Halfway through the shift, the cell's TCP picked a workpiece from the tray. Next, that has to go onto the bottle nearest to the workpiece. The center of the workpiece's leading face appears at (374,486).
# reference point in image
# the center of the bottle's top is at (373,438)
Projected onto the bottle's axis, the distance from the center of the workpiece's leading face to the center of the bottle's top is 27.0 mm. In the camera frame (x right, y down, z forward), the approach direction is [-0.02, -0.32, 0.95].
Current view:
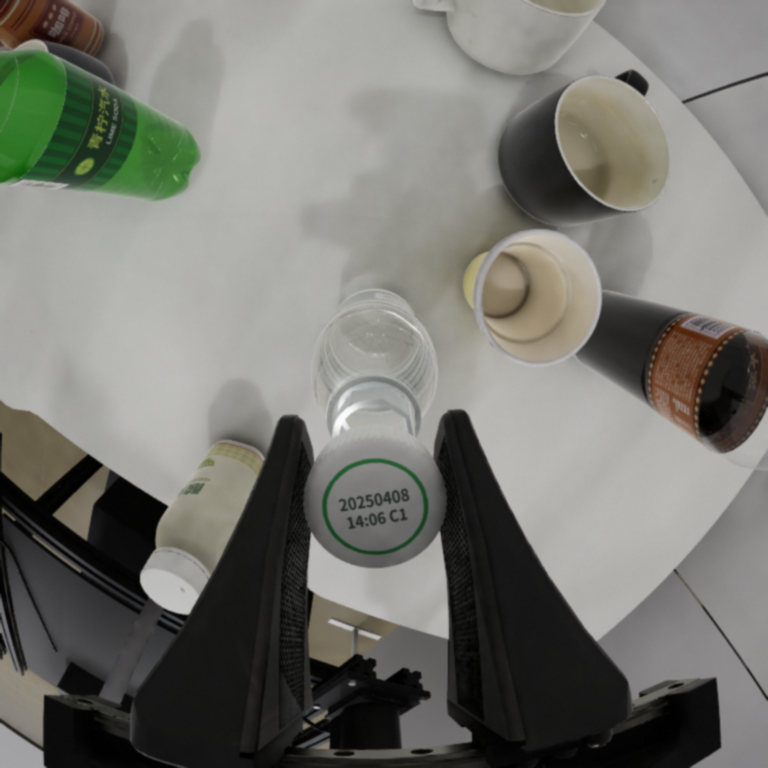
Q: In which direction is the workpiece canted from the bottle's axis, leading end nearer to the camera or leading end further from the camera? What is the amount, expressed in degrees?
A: 14° further

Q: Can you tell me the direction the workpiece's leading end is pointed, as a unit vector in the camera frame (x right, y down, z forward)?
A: [-0.03, -0.09, 1.00]

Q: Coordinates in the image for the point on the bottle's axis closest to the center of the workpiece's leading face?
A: (374,488)

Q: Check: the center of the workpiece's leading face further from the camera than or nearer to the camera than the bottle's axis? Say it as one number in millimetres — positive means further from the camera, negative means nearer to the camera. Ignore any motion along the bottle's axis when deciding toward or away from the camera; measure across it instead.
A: -0.5

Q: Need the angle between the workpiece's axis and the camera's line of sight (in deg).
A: 20

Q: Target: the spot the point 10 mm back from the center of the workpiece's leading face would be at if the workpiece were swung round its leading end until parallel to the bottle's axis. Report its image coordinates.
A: (374,511)

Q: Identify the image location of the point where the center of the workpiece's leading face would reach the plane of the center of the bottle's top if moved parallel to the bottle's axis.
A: (374,436)
